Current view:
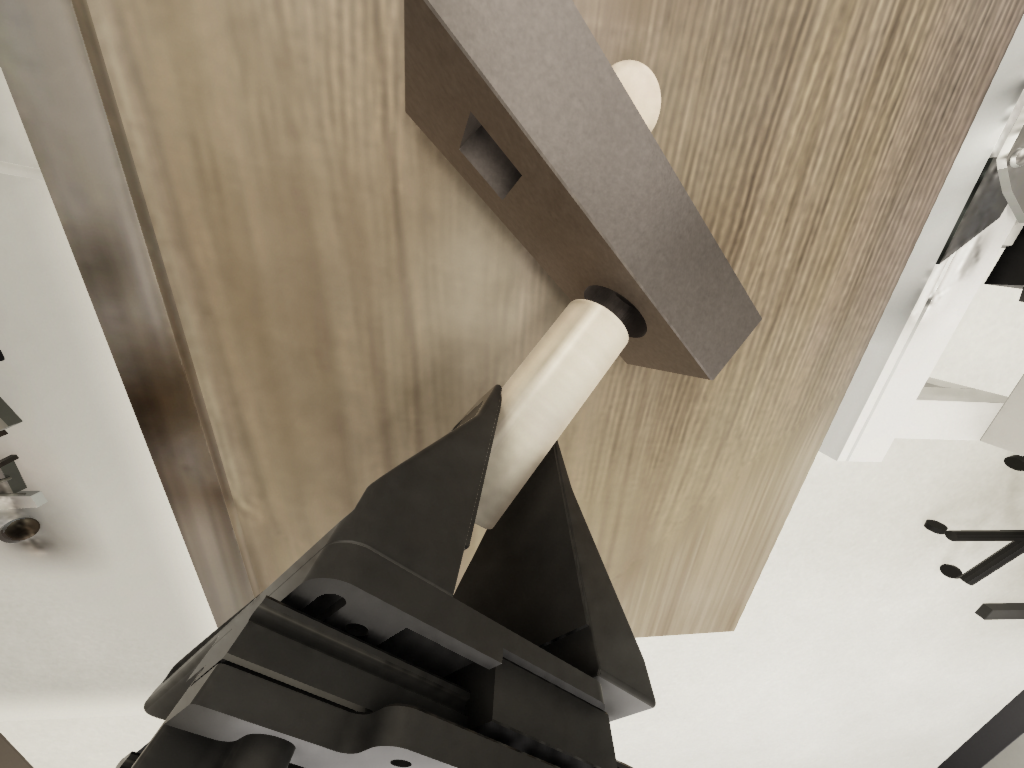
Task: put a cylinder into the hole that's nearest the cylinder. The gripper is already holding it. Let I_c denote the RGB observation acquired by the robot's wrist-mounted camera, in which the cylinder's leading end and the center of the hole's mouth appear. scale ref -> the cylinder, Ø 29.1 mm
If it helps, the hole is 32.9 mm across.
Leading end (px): (597,324)
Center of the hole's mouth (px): (613,312)
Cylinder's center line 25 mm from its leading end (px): (562,369)
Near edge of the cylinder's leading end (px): (609,309)
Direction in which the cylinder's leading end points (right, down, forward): [0.61, -0.77, 0.19]
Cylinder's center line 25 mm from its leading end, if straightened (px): (559,369)
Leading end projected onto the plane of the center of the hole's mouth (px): (614,303)

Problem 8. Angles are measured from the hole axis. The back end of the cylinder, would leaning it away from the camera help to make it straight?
Yes

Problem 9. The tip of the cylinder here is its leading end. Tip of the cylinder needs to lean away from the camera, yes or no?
No

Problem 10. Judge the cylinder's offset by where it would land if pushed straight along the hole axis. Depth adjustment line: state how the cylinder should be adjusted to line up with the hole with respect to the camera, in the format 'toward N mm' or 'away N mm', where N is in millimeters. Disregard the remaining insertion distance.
away 7.1 mm

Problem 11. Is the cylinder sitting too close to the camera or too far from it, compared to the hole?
Too close

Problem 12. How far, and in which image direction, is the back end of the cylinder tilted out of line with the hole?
3° to the right

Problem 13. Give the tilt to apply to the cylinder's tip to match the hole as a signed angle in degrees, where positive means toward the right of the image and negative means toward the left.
+3°
